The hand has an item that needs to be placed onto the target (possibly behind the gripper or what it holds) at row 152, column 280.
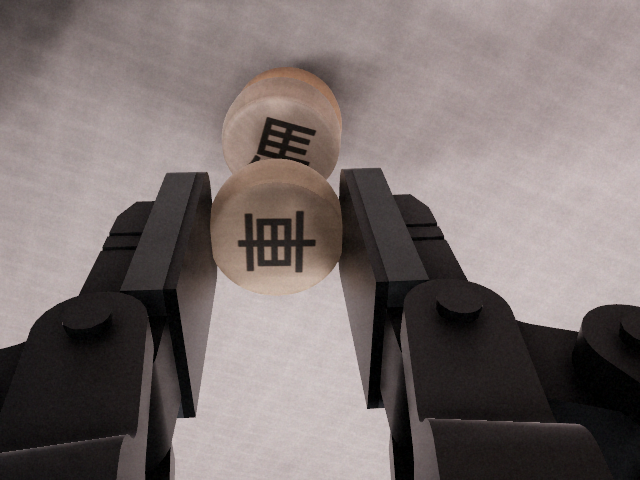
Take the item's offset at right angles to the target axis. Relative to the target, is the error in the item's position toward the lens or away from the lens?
Away from the lens

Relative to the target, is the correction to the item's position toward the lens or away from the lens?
Toward the lens

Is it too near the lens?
No

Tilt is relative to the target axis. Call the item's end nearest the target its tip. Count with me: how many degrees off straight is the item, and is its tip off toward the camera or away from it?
9 degrees, away from the camera.

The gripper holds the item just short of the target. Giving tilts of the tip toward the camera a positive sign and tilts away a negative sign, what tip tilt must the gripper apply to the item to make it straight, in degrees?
+9°

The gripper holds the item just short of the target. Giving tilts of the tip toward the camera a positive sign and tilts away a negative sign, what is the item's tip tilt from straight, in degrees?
-9°

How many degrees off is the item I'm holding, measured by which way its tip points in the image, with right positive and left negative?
-3°
